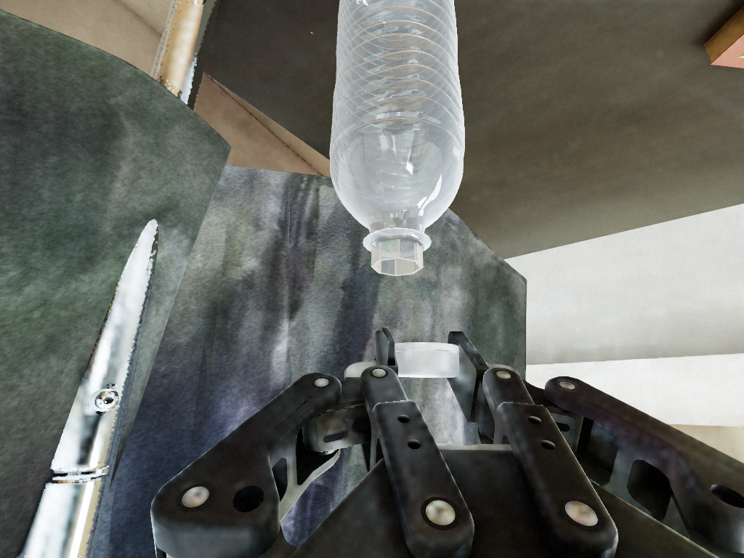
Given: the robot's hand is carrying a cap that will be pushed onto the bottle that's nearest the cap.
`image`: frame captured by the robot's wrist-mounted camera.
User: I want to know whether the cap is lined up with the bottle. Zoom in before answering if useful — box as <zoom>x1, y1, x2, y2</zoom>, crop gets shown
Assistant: <zoom>340, 250, 510, 420</zoom>
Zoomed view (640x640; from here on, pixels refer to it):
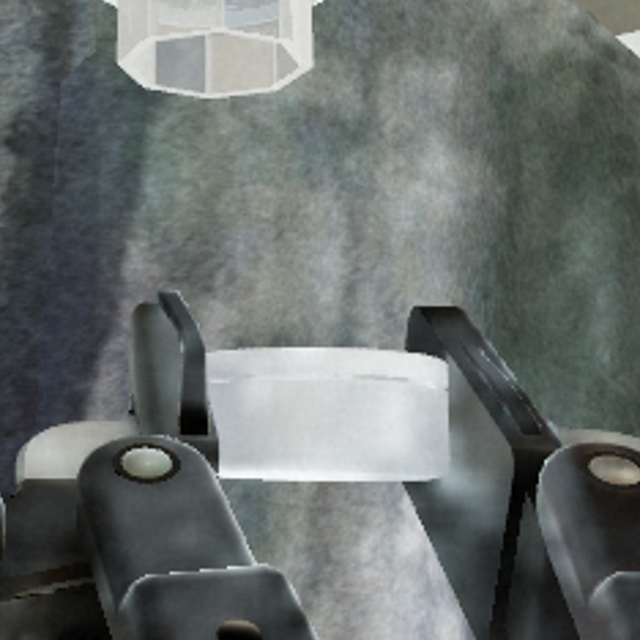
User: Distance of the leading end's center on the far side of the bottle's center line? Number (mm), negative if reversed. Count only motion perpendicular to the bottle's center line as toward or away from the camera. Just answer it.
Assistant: -0.4
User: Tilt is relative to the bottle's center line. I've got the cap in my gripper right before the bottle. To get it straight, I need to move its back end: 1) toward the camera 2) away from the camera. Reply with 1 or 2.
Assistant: 1
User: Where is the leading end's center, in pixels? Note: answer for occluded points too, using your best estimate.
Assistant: (313, 362)
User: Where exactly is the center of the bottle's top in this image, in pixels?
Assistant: (215, 65)
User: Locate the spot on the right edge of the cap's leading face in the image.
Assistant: (445, 364)
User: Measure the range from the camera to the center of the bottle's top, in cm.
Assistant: 16.9 cm
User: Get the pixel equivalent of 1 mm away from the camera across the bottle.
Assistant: 3.1
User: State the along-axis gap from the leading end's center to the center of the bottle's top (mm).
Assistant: 35.5 mm
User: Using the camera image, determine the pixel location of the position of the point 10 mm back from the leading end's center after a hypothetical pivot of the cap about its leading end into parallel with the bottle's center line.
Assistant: (316, 455)
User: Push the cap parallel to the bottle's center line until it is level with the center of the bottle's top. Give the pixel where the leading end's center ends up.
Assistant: (306, 63)
